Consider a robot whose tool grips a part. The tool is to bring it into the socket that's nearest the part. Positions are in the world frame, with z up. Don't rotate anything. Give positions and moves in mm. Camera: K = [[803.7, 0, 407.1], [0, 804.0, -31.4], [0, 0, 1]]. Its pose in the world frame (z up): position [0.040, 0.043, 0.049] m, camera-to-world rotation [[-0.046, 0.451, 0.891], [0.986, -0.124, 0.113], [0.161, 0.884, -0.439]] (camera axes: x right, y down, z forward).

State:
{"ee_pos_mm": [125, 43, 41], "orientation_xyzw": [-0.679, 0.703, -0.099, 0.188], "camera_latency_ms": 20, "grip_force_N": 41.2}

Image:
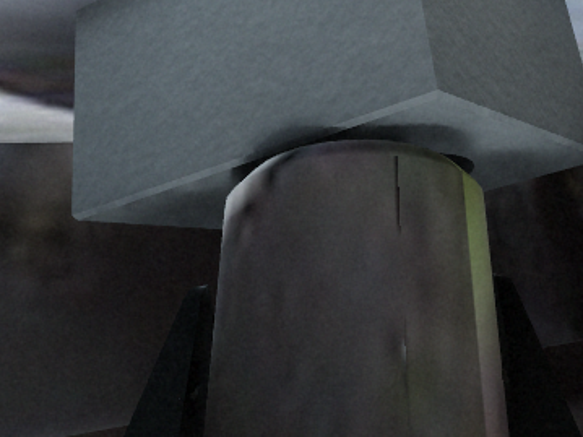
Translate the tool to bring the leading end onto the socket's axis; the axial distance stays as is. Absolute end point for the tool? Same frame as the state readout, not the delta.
[142, 43, 41]

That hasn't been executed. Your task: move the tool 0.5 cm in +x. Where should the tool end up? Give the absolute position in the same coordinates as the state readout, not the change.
[130, 43, 41]
